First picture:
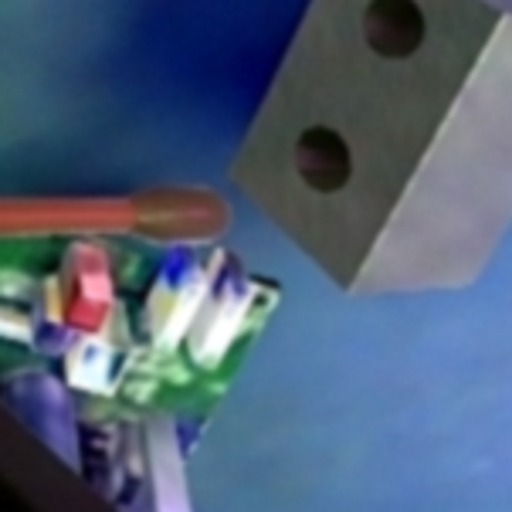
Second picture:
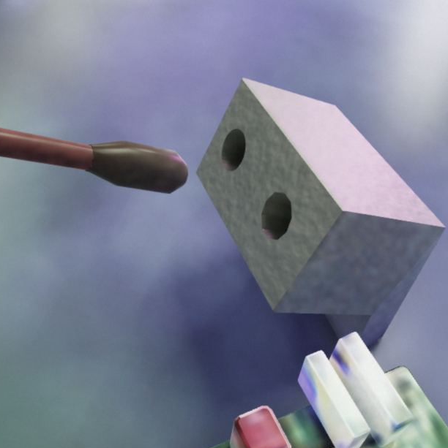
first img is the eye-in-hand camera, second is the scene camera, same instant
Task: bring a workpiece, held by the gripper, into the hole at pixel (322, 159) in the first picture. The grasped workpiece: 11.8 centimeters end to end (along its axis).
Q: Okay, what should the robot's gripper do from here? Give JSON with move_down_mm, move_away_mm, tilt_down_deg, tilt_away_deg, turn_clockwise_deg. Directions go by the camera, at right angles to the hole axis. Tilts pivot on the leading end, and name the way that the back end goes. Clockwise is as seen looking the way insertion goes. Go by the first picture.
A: {"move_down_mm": -8.9, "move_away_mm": 4.8, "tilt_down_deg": 0, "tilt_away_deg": 0, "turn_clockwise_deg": 0}
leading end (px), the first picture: [220, 214]
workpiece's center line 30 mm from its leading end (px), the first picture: [76, 216]
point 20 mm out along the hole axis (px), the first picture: [244, 158]
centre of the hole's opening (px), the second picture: [276, 215]
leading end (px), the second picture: [182, 174]
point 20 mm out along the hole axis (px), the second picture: [208, 206]
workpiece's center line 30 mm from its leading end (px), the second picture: [34, 148]
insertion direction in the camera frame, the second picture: [0.83, 0.05, 0.56]
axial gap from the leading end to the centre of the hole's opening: 32.4 mm
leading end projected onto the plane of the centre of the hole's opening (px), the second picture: [301, 195]
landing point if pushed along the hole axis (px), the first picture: [352, 210]
